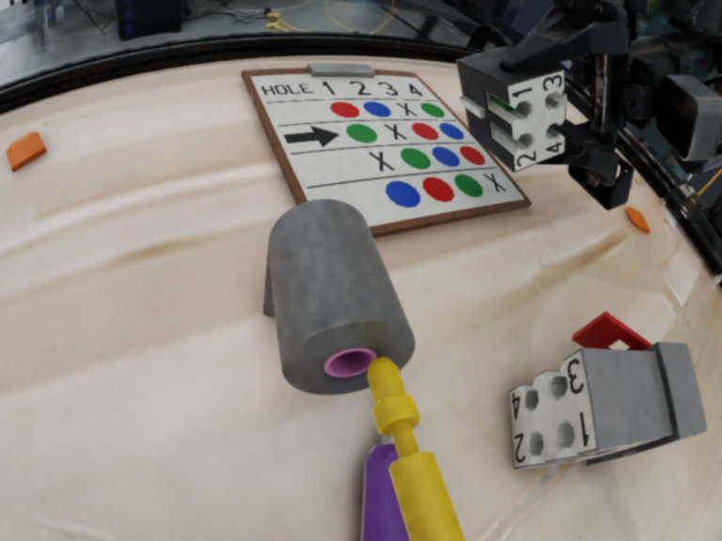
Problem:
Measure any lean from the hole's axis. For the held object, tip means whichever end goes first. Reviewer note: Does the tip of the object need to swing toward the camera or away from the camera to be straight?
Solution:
The tip needs to swing 5° toward the camera.
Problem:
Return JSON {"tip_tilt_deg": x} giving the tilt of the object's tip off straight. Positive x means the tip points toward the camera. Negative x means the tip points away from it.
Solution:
{"tip_tilt_deg": -5}
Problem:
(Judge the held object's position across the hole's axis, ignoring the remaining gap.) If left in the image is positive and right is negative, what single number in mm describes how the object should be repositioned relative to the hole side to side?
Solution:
+6.7 mm
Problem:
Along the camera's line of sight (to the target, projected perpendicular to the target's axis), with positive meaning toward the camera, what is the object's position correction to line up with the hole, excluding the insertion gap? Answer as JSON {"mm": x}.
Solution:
{"mm": -0.9}
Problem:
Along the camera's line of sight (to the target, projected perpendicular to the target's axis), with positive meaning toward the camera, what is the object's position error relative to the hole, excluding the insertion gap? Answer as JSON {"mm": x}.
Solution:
{"mm": 0.9}
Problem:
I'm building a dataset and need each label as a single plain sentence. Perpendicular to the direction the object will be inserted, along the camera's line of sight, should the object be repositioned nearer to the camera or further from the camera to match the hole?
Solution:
It should be repositioned further from the camera.
